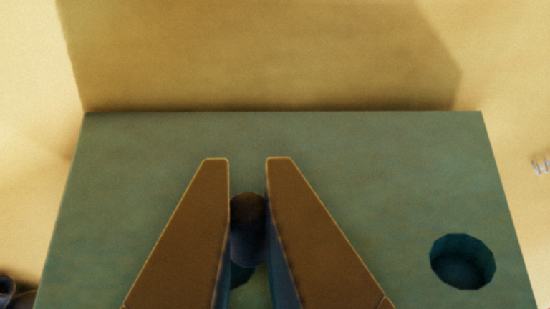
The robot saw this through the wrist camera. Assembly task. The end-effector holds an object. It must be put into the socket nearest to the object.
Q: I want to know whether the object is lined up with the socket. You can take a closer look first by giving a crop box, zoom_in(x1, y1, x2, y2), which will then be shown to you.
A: zoom_in(150, 99, 360, 309)
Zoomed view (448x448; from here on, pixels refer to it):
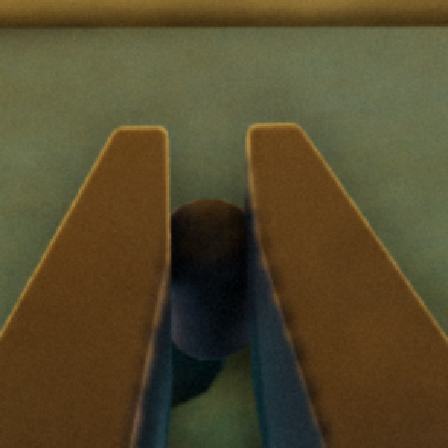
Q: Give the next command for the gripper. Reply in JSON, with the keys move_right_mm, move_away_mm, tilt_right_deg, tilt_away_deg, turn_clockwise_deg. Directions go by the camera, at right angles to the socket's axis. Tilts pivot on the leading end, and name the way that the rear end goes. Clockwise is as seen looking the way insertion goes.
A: {"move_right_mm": -5.0, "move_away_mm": 2.9, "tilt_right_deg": -1, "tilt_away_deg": -6, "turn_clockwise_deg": 0}
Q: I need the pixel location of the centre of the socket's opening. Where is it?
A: [157, 346]
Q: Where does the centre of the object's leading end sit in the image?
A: [211, 326]
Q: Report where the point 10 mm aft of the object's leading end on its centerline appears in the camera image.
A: [208, 250]
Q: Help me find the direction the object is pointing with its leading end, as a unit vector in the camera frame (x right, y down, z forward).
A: [0.00, 0.73, 0.69]
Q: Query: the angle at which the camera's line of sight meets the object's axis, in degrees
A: 38°
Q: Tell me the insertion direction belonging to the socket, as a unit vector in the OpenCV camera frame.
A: [0.01, 0.65, 0.76]
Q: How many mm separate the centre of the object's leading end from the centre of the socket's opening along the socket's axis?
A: 7.0 mm
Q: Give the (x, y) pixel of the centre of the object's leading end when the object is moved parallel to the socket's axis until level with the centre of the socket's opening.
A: [214, 368]
